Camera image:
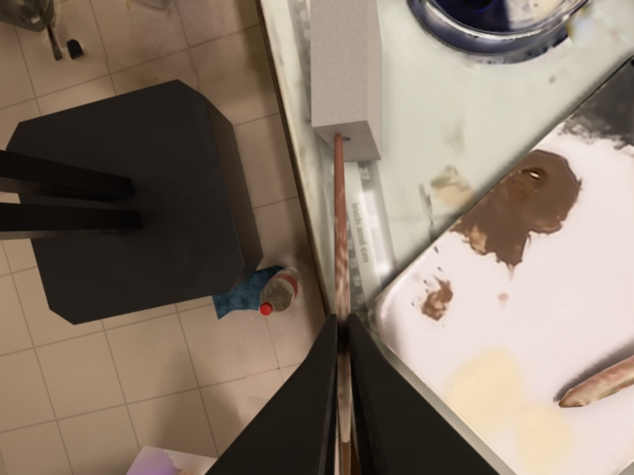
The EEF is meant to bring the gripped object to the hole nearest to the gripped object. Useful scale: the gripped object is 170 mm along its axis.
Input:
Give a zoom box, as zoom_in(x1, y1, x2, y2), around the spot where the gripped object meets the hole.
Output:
zoom_in(290, 110, 390, 210)
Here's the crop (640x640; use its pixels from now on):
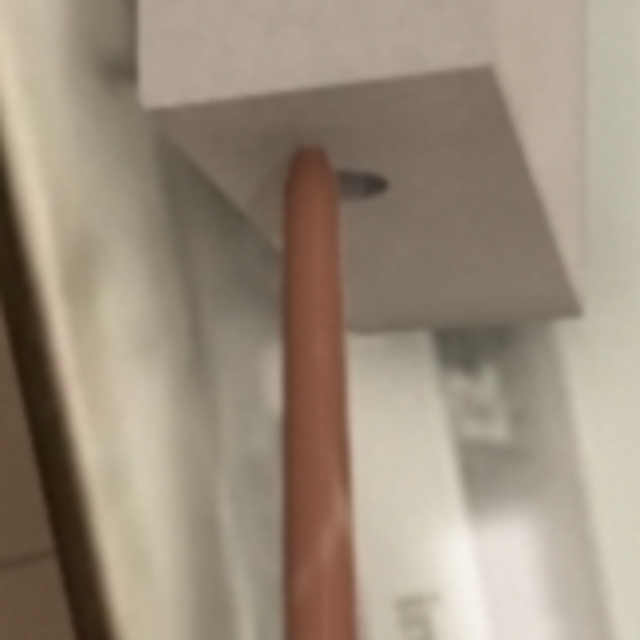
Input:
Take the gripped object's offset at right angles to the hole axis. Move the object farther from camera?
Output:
Yes
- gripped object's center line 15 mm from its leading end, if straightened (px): (311, 425)
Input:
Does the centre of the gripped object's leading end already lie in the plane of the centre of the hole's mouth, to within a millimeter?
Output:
yes
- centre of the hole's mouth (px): (339, 187)
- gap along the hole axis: 0.2 mm
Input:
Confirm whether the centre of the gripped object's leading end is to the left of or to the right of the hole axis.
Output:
left
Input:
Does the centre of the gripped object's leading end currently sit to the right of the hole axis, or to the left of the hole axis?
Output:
left
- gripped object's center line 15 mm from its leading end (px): (316, 429)
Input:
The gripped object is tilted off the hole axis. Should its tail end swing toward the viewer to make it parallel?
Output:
yes
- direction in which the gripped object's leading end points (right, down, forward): [-0.04, -0.98, -0.19]
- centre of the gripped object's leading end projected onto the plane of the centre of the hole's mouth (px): (309, 146)
